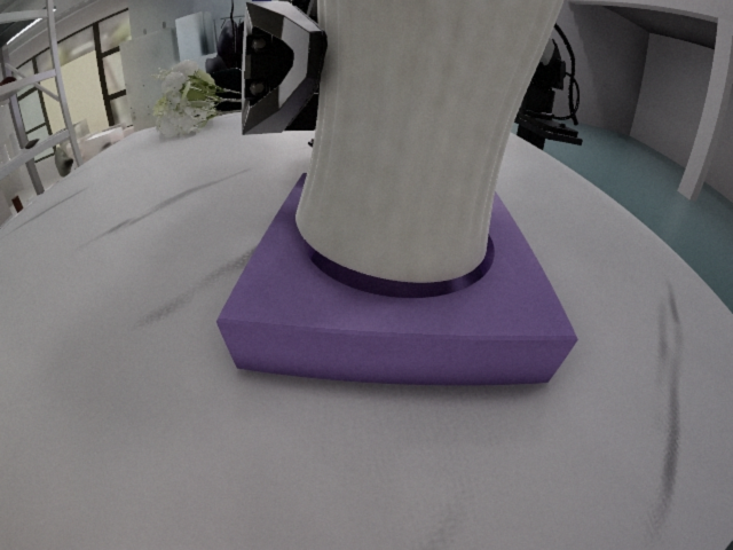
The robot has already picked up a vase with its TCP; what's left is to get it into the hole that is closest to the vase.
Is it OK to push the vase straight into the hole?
Not yet. Tilt the vase's rear end 6 degrees to the left and 3 degrees toward the viewer, pivoting on its leading end. Shift the vase 3 mm to the right and 2 mm away from the viewer. Then push it straight in.
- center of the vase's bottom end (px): (392, 224)
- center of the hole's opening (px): (400, 232)
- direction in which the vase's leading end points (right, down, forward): [-0.14, 0.80, 0.59]
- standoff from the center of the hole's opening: 5 mm
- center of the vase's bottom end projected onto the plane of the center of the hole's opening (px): (392, 234)
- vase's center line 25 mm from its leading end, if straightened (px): (396, 166)
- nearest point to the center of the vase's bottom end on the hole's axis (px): (401, 222)
